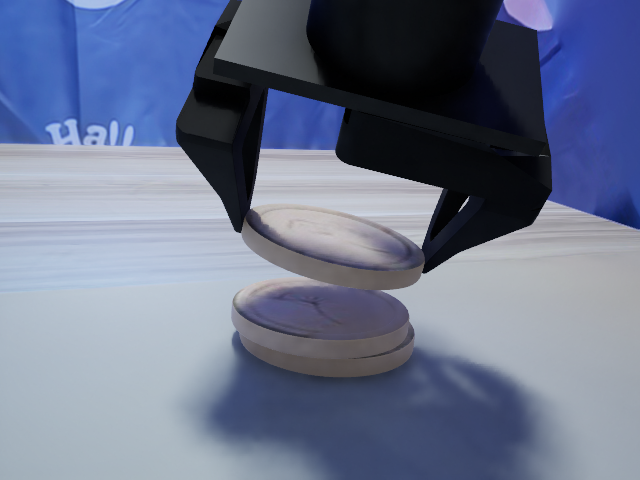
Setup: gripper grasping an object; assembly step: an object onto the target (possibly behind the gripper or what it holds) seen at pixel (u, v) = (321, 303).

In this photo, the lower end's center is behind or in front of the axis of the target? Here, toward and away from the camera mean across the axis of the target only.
in front
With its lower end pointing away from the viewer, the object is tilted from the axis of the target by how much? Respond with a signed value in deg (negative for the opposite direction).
2
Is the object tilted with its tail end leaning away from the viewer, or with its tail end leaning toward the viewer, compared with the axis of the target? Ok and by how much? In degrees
toward, 2°
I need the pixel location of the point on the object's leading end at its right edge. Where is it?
(420, 273)
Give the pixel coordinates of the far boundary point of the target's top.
(323, 276)
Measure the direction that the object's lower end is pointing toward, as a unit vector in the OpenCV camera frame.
[-0.23, 0.93, 0.29]
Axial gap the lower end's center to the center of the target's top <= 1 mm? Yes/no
no
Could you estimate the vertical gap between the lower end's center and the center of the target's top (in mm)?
25.4 mm
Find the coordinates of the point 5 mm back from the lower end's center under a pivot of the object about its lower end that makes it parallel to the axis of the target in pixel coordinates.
(332, 241)
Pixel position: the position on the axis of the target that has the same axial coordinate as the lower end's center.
(325, 249)
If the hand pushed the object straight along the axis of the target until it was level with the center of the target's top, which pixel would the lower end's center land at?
(326, 307)
